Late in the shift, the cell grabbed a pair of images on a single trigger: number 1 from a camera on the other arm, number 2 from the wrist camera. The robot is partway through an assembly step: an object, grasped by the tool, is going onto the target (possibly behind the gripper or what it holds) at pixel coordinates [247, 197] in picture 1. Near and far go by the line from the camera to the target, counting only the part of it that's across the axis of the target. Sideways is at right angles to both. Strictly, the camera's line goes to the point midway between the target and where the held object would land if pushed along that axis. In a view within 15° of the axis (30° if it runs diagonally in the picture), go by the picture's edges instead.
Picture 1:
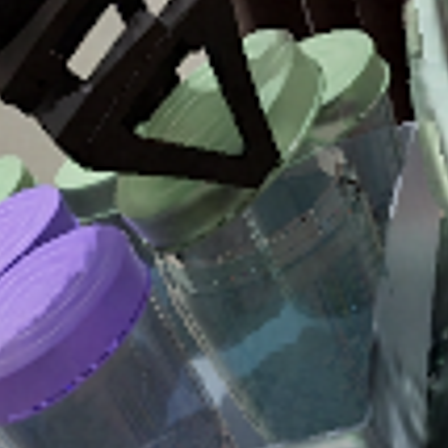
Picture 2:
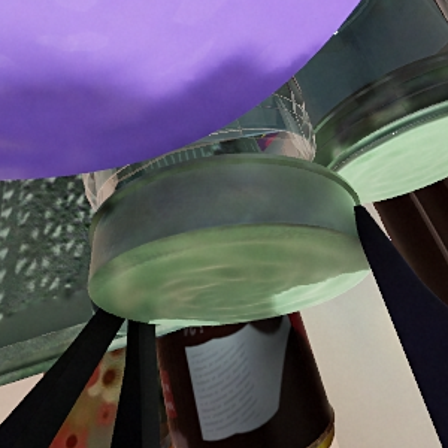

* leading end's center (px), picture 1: (227, 149)
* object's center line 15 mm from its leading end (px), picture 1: (204, 124)
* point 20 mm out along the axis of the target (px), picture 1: (230, 155)
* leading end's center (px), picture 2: (227, 243)
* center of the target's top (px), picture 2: (209, 191)
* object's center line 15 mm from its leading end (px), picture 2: (232, 281)
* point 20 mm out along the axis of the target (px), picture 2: (222, 238)
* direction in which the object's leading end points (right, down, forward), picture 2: [-0.10, -0.80, 0.59]
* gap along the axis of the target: 22.2 mm
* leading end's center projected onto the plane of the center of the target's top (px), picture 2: (213, 190)
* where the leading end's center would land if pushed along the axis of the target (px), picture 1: (246, 196)
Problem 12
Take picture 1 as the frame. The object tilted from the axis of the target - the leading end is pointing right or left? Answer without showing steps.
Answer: right
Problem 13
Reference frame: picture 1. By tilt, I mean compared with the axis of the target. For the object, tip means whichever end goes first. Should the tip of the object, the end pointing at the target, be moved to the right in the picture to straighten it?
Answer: No
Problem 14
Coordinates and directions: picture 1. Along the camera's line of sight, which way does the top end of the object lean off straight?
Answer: Toward the camera
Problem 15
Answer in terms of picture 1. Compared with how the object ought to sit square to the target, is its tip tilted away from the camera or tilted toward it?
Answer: Away from the camera
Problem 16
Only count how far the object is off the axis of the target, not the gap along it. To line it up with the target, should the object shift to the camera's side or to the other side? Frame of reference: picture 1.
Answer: the camera's side
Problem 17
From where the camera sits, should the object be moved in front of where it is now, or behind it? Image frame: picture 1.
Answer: in front
